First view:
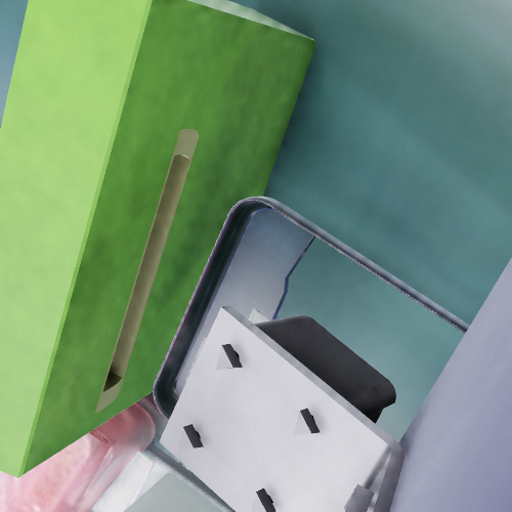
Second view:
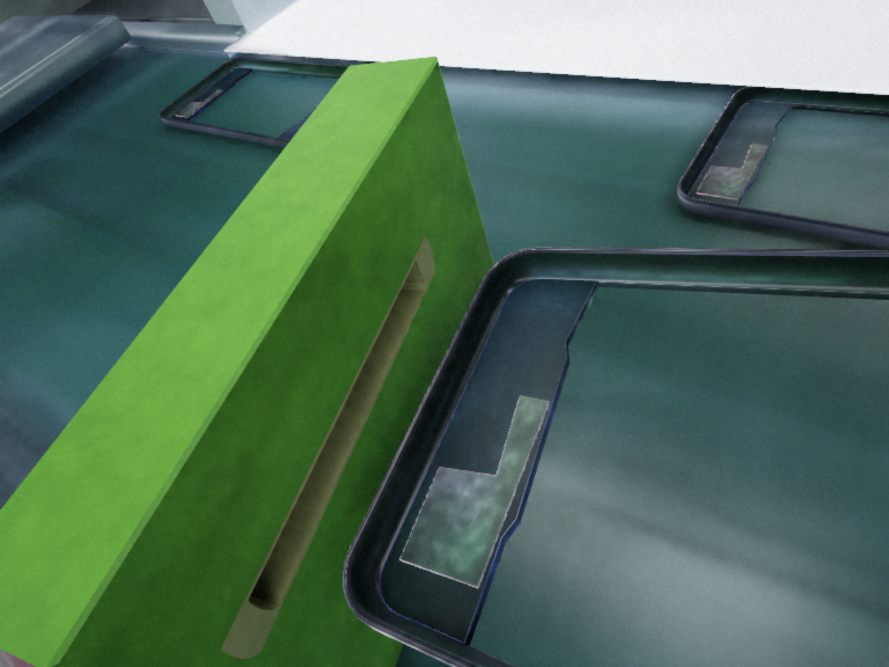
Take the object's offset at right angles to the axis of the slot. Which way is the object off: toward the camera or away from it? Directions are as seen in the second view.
Toward the camera, 1.6 mm.
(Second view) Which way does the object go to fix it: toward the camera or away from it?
Away from the camera, 1.6 mm.
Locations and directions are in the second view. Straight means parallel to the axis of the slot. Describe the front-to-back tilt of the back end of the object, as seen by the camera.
Leaning toward the camera
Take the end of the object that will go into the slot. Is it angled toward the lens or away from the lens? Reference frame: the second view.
Away from the lens
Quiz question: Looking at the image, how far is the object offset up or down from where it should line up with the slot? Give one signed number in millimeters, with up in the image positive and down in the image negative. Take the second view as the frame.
+3.5 mm
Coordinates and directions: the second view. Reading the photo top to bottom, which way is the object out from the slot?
Toward the top
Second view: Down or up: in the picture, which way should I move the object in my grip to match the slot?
down
